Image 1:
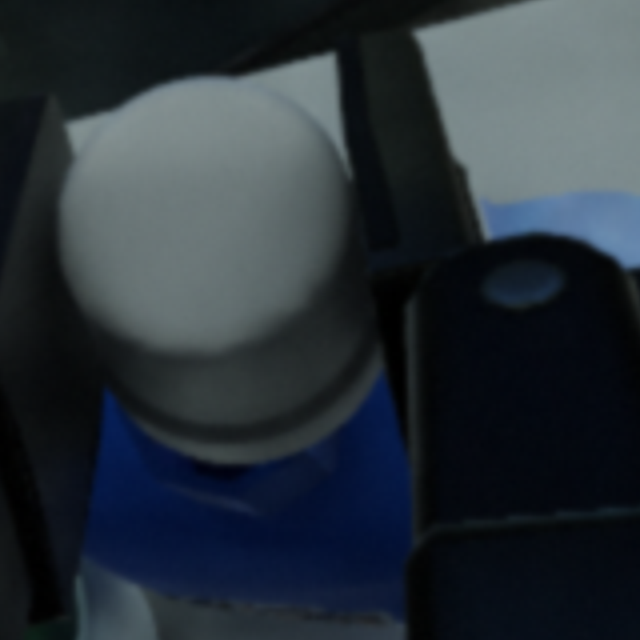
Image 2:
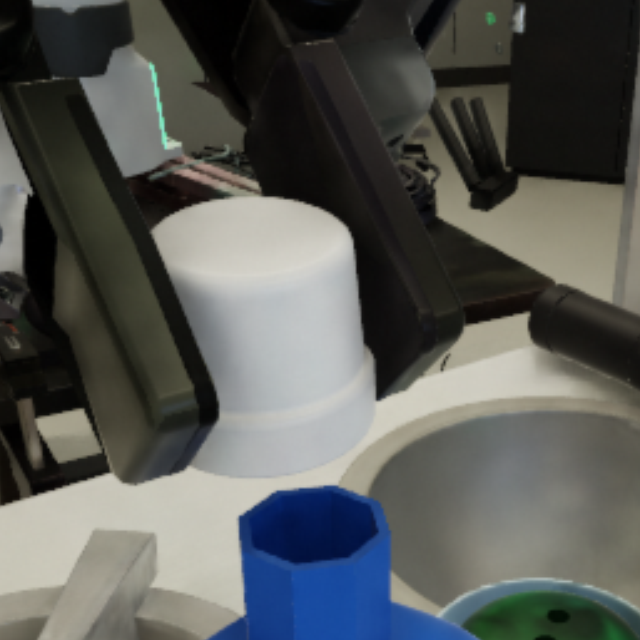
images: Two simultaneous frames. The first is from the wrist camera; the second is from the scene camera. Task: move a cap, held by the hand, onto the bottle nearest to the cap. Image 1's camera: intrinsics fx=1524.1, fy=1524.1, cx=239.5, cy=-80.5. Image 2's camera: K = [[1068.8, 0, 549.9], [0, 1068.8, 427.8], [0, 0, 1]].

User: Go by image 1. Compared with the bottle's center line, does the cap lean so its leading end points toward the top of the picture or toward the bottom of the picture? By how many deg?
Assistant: 5.6° down
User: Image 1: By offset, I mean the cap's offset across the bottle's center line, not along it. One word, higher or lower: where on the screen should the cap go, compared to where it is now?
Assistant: lower
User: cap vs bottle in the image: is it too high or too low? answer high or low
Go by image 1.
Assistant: high
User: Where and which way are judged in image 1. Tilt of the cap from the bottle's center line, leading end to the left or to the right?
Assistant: left
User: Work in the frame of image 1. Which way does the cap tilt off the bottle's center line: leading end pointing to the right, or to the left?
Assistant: left
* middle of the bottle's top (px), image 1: (217, 387)
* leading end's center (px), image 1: (242, 307)
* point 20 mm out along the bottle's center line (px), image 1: (168, 347)
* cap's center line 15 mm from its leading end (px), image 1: (216, 245)
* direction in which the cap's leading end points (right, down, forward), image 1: [0.13, 0.53, 0.84]
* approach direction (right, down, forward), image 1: [0.19, 0.44, 0.88]
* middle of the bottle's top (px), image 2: (313, 525)
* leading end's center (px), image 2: (266, 413)
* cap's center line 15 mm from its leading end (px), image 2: (255, 301)
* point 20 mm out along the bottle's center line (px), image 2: (308, 390)
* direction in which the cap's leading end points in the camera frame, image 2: [-0.08, 0.81, 0.58]
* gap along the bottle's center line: 20 mm
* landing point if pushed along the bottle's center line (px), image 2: (274, 549)
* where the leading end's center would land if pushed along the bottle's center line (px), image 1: (282, 351)
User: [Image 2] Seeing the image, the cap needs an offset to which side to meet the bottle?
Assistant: The right
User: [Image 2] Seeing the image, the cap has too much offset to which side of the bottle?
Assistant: The left
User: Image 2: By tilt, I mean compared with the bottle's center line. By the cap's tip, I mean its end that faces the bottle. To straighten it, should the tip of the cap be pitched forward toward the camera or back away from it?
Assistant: The tip should be pitched forward toward the camera.
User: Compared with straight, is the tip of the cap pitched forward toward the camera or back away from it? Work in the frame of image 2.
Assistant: The tip is pitched back away from the camera.
